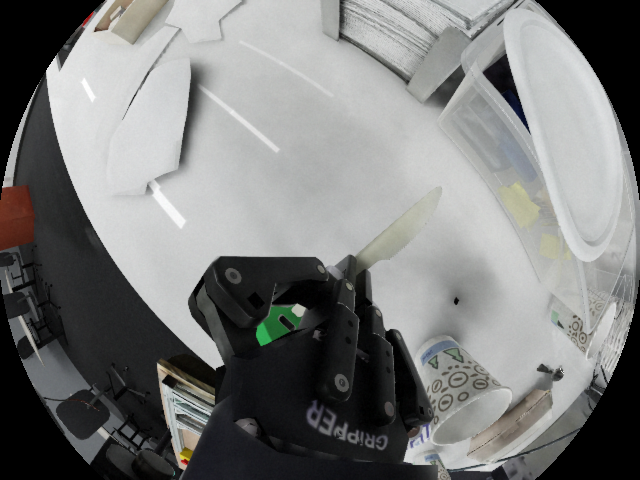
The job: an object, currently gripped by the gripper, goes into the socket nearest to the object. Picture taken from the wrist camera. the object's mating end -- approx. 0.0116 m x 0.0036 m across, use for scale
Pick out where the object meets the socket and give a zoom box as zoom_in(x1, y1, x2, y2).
zoom_in(250, 270, 350, 370)
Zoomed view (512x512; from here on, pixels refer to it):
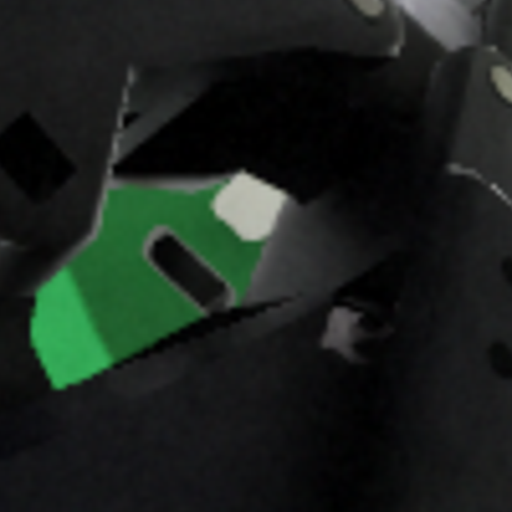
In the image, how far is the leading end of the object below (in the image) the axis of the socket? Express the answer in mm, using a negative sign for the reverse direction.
-2.9
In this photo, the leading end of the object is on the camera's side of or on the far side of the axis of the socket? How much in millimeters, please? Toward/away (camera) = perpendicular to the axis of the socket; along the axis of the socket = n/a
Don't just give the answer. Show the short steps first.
Leading end at (230, 221), socket at (190, 274)
Gap along the axis ≈ 9.7 mm
Pushed straight in, it lands at (196, 247)
Its miss has a component of 21.1 px away from the camera
Scale that way ≈ 3.9 px/mm
Offset = 21.1 / 3.9 = 5.4 mm
Answer: far side, 5.4 mm
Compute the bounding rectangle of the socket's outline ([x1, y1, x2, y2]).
[149, 232, 229, 315]
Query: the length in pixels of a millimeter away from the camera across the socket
4.0
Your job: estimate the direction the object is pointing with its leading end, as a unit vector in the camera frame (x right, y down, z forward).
[-0.68, 0.63, 0.38]
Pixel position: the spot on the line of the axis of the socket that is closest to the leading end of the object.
(225, 247)
